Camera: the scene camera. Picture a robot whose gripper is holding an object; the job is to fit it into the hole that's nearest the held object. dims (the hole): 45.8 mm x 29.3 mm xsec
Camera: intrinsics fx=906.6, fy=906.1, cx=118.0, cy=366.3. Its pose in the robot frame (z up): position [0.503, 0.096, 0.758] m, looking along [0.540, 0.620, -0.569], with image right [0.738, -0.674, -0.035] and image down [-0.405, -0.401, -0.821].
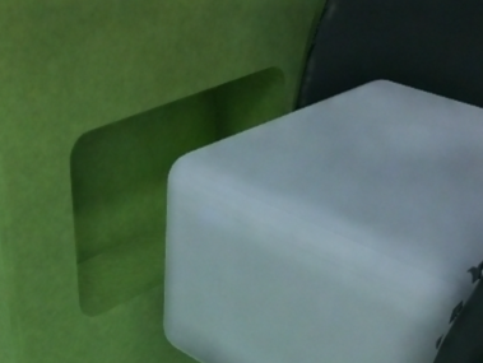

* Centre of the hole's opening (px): (186,189)
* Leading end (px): (266,203)
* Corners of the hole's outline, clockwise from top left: (67,138), (286,61), (275,226), (80,324)
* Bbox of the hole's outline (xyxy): [67, 61, 286, 324]
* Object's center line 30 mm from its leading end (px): (456,284)
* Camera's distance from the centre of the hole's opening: 14.5 cm
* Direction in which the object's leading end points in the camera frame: [-0.67, -0.44, 0.60]
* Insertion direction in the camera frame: [-0.67, -0.40, 0.62]
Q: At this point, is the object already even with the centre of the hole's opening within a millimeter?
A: No
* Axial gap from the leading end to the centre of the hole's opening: 0.017 m
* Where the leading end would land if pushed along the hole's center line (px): (178,170)
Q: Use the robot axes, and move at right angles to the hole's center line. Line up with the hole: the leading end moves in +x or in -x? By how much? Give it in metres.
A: +x, 0.002 m
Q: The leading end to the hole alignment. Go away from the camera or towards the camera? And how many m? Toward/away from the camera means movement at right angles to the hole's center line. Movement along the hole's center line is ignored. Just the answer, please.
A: Away, 0.003 m
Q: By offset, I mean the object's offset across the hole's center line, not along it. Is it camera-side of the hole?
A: Yes.
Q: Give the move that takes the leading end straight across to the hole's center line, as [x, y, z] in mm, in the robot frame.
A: [1.8, 0.0, -3.6]
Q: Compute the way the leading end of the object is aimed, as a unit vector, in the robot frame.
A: [0.01, 1.00, 0.04]
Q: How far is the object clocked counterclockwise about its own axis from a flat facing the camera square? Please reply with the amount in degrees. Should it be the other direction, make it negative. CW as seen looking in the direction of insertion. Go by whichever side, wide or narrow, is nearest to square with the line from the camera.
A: 32
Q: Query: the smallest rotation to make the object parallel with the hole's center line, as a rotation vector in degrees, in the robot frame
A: [-2, 0, 1]
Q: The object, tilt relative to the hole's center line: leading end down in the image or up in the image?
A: Up
